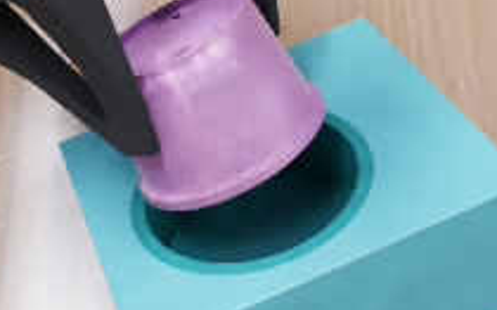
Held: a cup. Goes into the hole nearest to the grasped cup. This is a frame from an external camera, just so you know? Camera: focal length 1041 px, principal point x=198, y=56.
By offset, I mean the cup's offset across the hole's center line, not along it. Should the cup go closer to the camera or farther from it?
Closer

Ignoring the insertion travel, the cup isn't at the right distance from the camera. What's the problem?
It's too far from the camera.

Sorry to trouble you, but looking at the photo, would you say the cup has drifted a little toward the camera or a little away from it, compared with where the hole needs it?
away

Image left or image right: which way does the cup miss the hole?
Image left

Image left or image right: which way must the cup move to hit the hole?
Image right

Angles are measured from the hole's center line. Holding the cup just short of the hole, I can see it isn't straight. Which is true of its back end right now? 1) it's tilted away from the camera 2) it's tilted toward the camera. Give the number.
1

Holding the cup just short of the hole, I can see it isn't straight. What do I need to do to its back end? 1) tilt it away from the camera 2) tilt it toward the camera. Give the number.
2

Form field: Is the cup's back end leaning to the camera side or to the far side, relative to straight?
The back end leans 11° to the far side.

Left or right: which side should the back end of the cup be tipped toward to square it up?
Right
